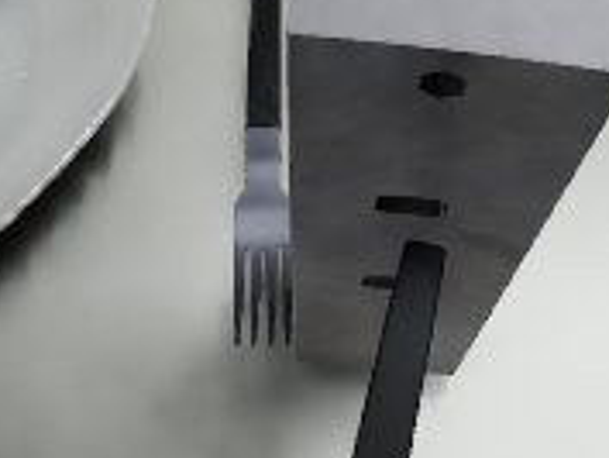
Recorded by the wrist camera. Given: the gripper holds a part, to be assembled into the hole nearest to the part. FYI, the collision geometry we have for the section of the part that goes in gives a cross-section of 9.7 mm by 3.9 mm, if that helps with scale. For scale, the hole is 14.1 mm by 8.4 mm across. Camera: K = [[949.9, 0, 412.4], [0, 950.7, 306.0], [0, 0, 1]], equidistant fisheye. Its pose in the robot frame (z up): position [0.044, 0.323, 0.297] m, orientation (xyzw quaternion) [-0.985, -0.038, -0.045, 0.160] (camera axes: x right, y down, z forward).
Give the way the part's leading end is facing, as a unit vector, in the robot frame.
[0.14, 0.99, -0.06]

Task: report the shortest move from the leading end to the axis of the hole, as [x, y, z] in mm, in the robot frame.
[-3.8, 0.0, 5.4]

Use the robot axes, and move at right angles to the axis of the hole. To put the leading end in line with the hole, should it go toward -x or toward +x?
-x

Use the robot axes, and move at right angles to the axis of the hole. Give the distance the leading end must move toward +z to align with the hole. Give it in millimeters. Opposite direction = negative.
5

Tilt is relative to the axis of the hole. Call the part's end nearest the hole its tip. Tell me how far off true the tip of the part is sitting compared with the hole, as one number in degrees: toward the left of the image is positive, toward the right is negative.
-8°

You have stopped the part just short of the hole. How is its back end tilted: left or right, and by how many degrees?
Left, 8°

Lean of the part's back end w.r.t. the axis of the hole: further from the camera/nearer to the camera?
Nearer

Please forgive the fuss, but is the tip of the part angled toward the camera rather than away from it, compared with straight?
No

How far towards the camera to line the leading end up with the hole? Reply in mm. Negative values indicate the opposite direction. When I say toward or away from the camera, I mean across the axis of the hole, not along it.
6

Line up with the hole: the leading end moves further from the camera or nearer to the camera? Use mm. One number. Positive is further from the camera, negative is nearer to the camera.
-6

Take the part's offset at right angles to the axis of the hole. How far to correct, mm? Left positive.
3 mm

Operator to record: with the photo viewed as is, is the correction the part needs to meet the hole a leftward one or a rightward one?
Leftward

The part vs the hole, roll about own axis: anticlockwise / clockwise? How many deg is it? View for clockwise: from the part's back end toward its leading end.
Can't tell exactly from this view: probably between 29° clockwise and 4° anticlockwise. I'd look again from closer, or from another side.
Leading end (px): (426, 243)
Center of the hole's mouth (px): (411, 205)
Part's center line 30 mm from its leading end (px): (396, 384)
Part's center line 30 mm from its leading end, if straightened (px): (417, 390)
